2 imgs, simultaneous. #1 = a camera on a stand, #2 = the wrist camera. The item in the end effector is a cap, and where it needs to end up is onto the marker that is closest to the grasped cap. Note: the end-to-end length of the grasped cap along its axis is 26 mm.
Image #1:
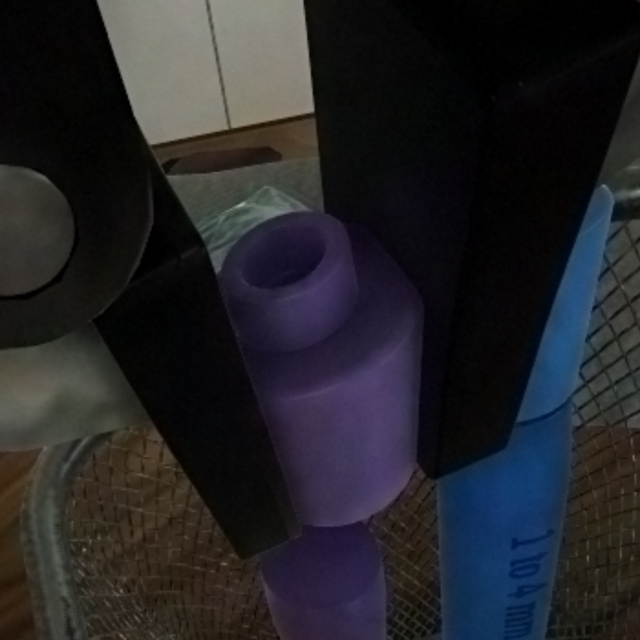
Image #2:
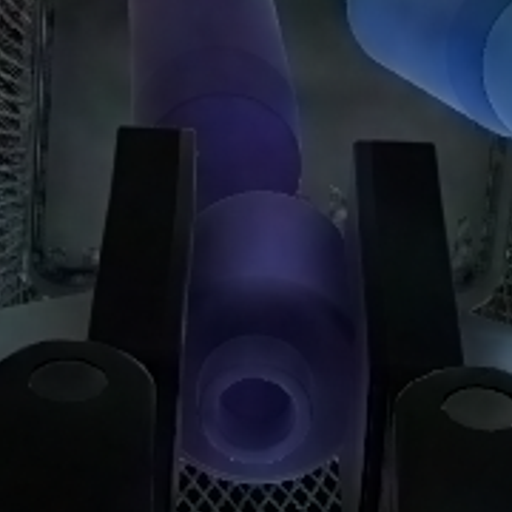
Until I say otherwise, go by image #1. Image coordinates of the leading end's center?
[332, 462]

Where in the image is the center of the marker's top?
[318, 556]

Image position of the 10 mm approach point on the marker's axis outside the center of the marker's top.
[313, 515]

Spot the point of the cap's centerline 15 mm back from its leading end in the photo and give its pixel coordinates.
[309, 362]

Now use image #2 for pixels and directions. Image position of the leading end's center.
[262, 271]

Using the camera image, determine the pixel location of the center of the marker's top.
[220, 170]

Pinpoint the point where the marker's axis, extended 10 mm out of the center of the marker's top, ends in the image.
[228, 210]

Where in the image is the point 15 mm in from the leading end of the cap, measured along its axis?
[259, 349]

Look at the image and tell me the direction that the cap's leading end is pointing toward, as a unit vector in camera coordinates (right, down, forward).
[0.02, -0.36, 0.93]

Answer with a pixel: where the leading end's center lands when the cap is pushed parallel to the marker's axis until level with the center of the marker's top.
[244, 185]

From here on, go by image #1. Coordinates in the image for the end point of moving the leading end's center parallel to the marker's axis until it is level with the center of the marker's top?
[339, 558]

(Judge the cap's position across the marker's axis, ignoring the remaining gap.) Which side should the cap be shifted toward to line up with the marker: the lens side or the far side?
the far side

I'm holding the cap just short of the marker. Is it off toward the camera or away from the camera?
It's off toward the camera.

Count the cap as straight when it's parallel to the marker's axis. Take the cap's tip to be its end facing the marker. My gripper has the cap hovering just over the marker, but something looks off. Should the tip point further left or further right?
Further left.

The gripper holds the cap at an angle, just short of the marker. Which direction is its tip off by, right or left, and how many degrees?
Right, 5 degrees

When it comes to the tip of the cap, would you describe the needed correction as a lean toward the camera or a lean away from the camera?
Toward

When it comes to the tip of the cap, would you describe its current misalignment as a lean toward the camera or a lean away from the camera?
Away

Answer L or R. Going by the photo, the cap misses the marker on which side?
R

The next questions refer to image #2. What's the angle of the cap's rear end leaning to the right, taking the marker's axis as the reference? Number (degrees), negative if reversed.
-6
